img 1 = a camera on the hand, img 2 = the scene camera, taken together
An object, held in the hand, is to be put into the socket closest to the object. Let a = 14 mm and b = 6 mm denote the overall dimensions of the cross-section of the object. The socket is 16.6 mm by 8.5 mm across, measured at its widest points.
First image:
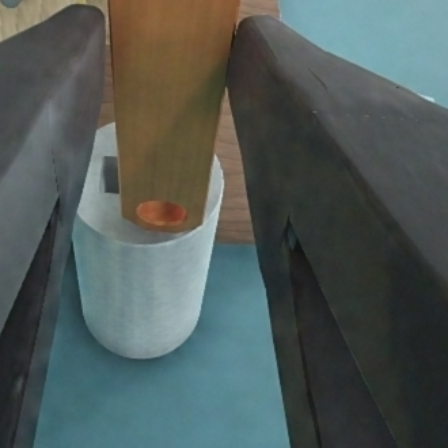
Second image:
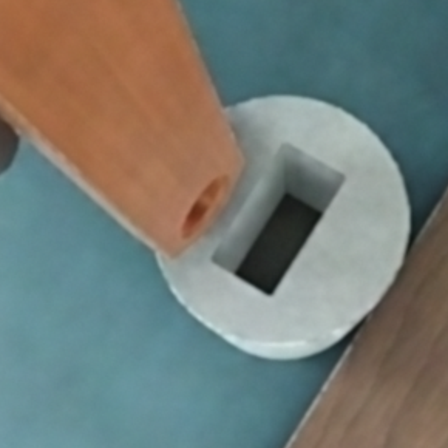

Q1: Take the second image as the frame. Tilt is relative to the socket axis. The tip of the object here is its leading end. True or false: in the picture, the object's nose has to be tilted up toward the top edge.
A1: True
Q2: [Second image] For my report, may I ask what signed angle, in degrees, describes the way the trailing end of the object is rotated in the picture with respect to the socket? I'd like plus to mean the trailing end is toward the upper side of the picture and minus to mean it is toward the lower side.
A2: +3°
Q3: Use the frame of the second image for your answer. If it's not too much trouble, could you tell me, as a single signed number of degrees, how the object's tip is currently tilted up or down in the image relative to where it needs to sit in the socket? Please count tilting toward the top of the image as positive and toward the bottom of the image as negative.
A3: -3°
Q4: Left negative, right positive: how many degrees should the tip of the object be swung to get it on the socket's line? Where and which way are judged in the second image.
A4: -4°
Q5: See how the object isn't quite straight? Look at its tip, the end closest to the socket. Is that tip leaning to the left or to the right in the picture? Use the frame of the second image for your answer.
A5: Right
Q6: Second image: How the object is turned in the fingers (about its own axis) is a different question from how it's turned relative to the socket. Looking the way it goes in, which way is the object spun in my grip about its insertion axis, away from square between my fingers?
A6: Clockwise
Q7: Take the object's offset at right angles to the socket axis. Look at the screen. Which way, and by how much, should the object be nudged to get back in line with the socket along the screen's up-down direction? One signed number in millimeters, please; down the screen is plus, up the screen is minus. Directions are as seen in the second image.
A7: +1.8 mm
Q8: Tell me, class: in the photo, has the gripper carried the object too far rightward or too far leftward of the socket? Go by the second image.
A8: It has carried it too far leftward.
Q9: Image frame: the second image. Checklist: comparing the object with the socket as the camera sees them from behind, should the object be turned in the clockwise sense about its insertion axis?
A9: No
